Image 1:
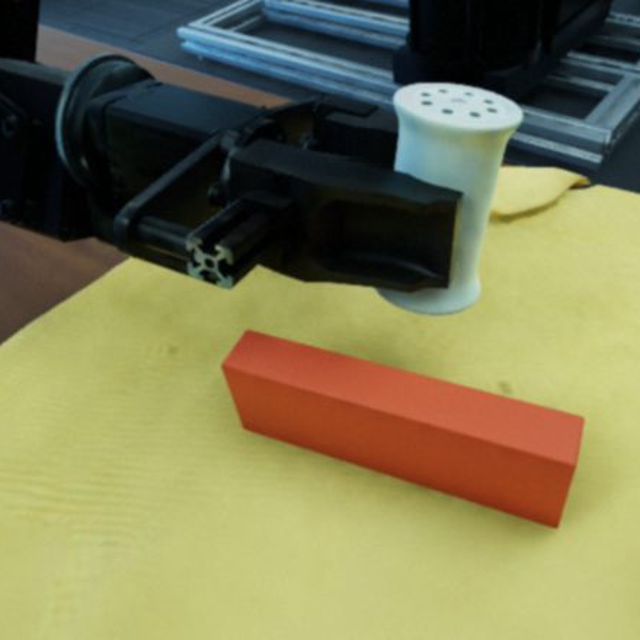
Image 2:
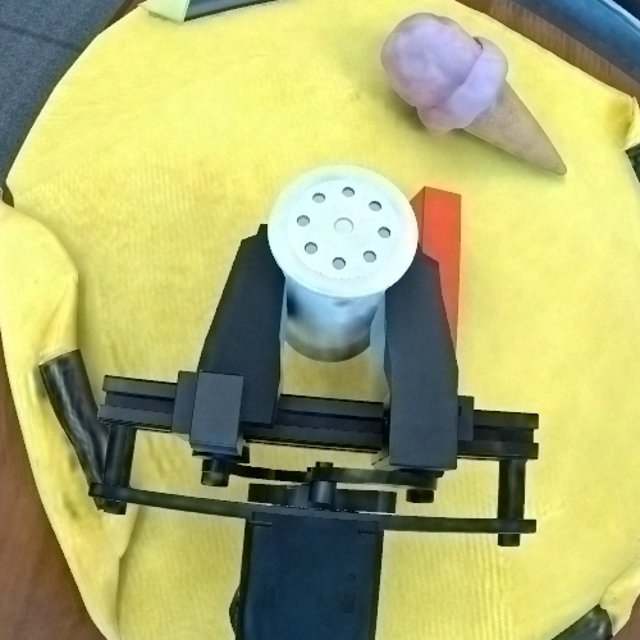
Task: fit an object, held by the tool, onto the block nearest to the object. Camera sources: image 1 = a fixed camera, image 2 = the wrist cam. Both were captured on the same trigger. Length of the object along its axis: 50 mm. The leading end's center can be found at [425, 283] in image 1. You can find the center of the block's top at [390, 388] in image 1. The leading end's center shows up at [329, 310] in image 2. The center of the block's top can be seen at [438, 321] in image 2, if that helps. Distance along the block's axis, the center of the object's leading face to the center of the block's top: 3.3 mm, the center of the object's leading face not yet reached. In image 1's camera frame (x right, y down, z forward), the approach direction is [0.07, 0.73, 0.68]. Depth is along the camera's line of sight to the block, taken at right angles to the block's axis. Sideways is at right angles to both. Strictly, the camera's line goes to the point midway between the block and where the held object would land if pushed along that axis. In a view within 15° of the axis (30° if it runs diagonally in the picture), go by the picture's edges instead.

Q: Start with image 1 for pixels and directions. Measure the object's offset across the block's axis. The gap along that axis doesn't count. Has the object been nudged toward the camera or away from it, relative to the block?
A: Away from it
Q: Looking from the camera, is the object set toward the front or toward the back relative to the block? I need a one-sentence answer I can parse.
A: It is set toward the back.
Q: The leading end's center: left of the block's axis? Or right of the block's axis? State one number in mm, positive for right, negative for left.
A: 10
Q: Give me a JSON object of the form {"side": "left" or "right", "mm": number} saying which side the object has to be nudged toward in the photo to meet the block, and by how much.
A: {"side": "left", "mm": 10}
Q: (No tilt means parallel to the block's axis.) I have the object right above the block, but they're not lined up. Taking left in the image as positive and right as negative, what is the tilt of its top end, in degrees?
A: -9°
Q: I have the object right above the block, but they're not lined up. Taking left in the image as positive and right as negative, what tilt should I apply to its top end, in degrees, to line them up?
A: 9°
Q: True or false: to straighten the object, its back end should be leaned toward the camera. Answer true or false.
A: true
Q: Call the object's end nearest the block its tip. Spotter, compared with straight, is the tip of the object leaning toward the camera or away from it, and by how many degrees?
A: Toward the camera, 8°
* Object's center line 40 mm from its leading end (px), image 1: [451, 143]
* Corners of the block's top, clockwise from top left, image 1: [245, 327], [586, 415], [577, 467], [218, 364]
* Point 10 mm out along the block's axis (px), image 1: [388, 361]
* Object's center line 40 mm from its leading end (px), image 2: [340, 247]
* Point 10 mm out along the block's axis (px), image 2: [452, 314]
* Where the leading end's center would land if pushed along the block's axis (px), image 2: [326, 313]
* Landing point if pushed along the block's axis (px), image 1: [425, 292]
